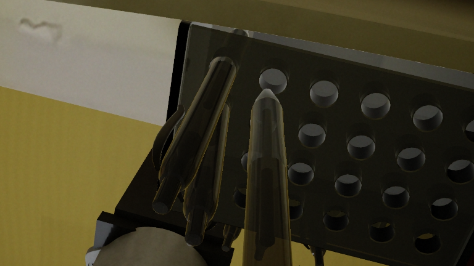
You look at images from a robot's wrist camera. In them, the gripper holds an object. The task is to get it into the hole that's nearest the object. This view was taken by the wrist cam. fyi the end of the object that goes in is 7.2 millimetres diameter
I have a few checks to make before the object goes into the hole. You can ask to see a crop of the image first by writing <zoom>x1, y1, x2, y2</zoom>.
<zoom>210, 30, 330, 150</zoom>
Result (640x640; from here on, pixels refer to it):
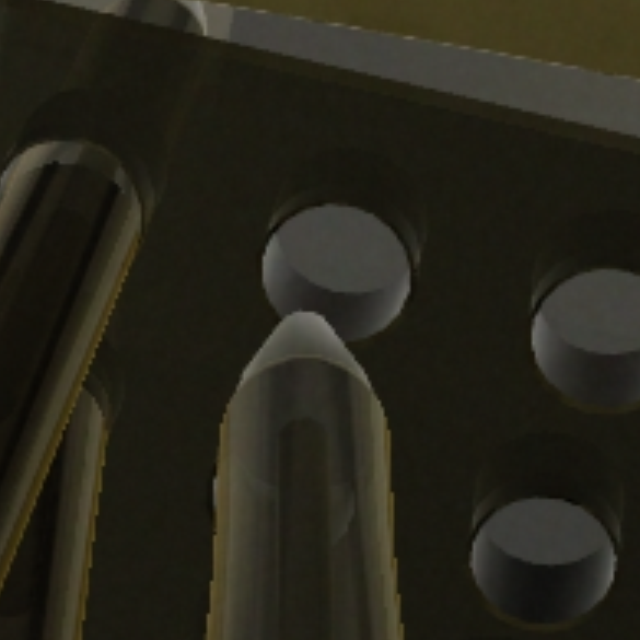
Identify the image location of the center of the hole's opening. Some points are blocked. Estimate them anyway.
(335, 275)
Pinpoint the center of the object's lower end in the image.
(303, 331)
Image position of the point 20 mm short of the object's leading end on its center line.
(304, 460)
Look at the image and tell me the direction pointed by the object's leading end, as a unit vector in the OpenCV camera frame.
[0.05, -0.46, 0.89]
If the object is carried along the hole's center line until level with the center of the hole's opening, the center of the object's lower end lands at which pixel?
(332, 228)
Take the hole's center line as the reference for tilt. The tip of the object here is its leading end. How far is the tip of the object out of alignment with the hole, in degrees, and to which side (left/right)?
6 degrees, left
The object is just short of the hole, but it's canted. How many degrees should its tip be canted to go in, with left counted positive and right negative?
-6°
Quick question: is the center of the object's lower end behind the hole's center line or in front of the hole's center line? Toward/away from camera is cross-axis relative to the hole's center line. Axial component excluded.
in front
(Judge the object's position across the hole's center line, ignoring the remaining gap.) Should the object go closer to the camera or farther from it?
Farther
